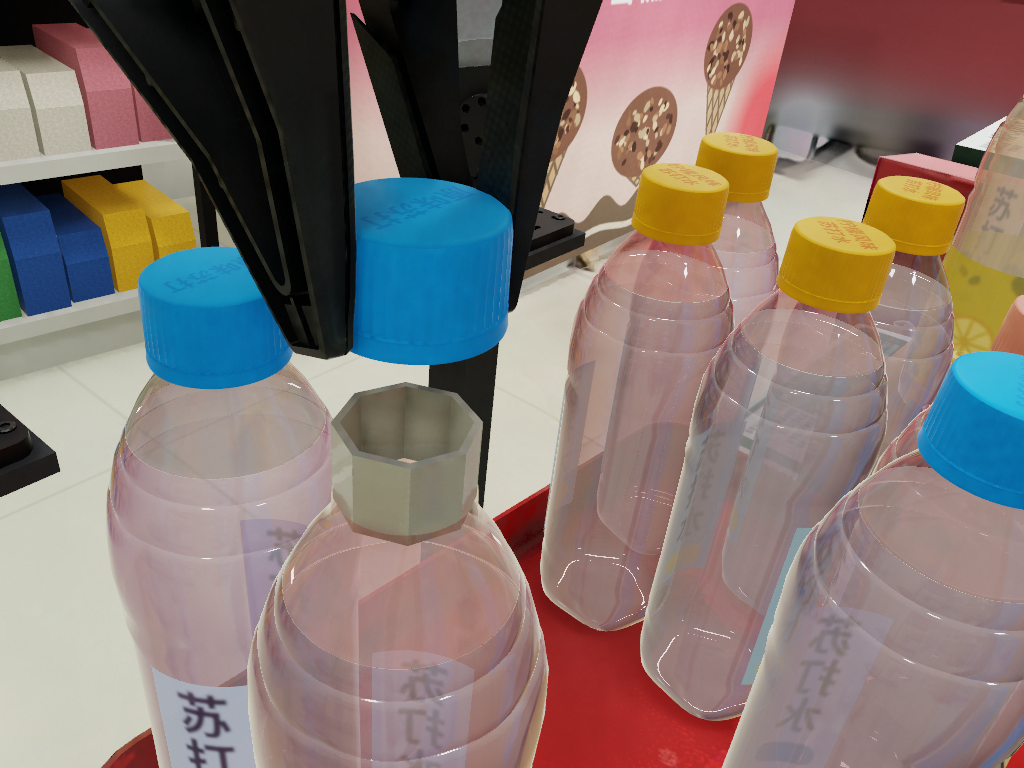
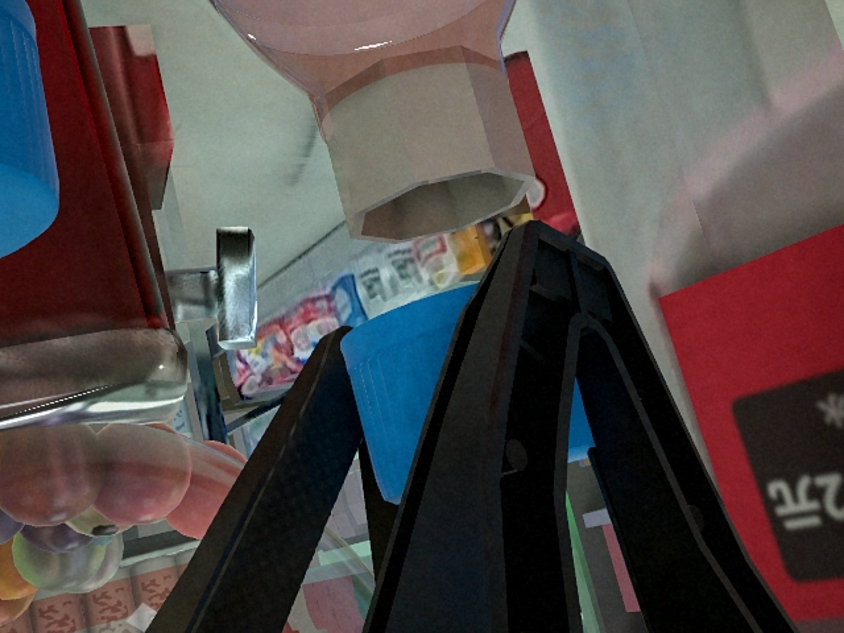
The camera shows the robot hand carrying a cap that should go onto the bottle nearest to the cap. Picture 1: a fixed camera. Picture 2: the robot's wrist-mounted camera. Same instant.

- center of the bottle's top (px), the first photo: (407, 422)
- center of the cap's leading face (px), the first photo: (415, 317)
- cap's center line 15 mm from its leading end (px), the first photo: (417, 233)
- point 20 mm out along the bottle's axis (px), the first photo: (411, 318)
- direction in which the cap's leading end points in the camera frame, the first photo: [-0.09, 0.85, 0.52]
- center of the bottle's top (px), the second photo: (441, 208)
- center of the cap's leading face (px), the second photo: (467, 314)
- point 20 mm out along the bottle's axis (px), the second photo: (480, 354)
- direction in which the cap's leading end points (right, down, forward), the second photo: [-0.24, -0.95, 0.20]
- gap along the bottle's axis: 16 mm
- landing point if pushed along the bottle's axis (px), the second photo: (434, 191)
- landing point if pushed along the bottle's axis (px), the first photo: (412, 397)
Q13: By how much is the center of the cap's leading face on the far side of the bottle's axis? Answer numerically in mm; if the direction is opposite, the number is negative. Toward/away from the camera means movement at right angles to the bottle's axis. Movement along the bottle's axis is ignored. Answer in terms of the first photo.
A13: 8
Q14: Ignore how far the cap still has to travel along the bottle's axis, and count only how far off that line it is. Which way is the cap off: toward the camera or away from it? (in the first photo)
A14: Away from the camera, 8 mm.
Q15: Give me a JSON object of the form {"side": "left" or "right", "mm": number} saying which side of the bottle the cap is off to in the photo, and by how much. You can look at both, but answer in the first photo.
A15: {"side": "right", "mm": 1}
